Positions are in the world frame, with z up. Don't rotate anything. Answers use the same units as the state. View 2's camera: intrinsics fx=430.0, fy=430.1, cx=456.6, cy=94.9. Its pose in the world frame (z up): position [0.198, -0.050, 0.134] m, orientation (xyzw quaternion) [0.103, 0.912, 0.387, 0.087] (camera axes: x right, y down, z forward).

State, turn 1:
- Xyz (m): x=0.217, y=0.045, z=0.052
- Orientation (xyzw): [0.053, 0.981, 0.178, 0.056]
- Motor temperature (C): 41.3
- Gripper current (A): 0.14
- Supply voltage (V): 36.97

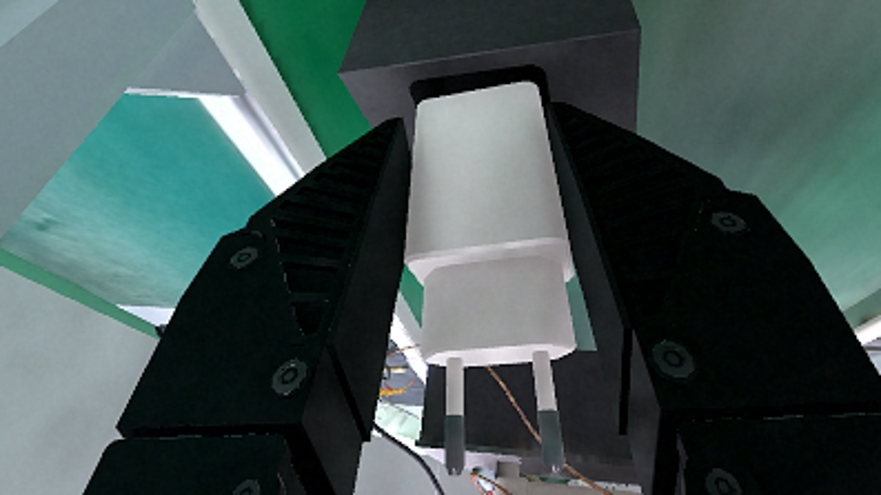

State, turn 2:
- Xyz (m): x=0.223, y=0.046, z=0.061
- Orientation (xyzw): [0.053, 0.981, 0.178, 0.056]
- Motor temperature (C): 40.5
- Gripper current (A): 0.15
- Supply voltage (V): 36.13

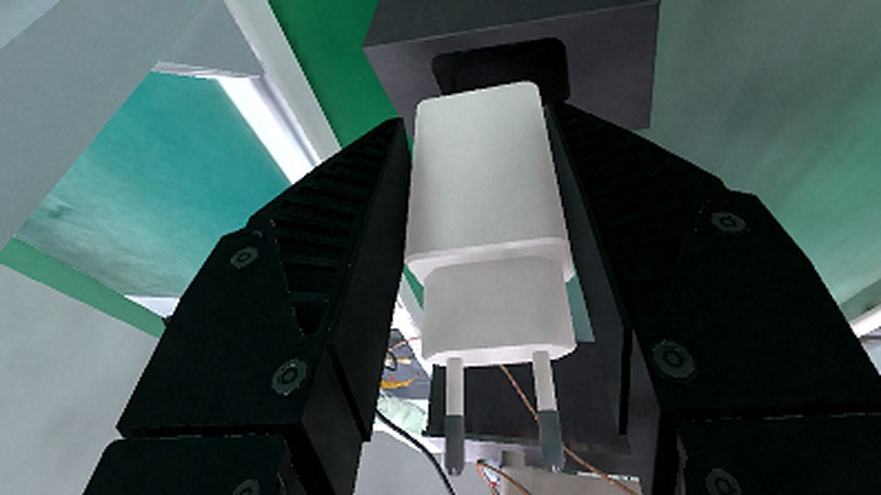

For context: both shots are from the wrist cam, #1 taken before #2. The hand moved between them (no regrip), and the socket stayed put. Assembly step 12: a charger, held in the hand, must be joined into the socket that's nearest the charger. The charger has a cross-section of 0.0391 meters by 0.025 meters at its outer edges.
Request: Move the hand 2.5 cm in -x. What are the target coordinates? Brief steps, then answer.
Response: Now at x=0.223, y=0.046, z=0.061
Move by x=-0.025, y=0.000, z=0.000
x: 0.223 - 0.025 = 0.198
y: 0.046 + 0.000 = 0.046
z: 0.061 + 0.000 = 0.061
So: x=0.198, y=0.046, z=0.061

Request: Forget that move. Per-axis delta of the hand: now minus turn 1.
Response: x=0.006, y=0.001, z=0.009

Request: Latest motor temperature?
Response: 40.5 C
